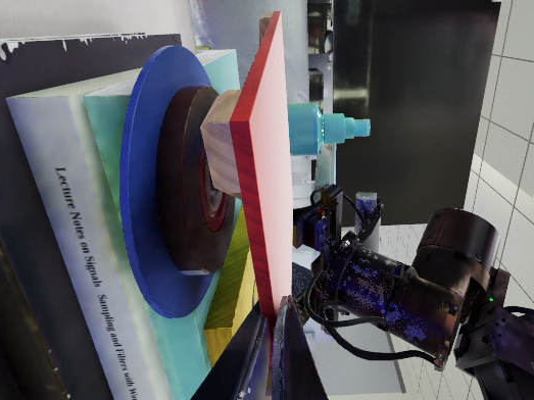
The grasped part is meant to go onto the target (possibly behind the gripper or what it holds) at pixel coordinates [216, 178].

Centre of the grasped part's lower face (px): [262, 186]
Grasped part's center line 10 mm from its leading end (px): [284, 185]
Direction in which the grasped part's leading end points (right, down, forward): [-1.00, 0.03, -0.02]

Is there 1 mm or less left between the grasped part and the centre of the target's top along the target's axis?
No
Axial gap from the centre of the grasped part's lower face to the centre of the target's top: 26.4 mm
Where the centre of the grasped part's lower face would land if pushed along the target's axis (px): [204, 188]

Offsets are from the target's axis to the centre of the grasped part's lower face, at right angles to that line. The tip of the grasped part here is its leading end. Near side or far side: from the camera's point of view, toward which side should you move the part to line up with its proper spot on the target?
Far side
